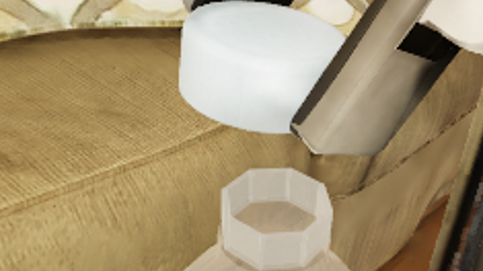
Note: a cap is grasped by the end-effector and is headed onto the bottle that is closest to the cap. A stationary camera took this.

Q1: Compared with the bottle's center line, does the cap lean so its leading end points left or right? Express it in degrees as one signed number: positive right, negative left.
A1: -5
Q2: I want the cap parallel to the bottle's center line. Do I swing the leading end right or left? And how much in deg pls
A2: Right, 5°
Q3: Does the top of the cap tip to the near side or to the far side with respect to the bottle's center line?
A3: Far side
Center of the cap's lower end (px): [260, 93]
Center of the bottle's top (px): [276, 199]
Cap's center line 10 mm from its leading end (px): [267, 43]
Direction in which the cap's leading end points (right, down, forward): [-0.18, 0.83, 0.52]
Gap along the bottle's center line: 2.6 cm
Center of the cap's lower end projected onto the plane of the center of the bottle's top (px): [255, 199]
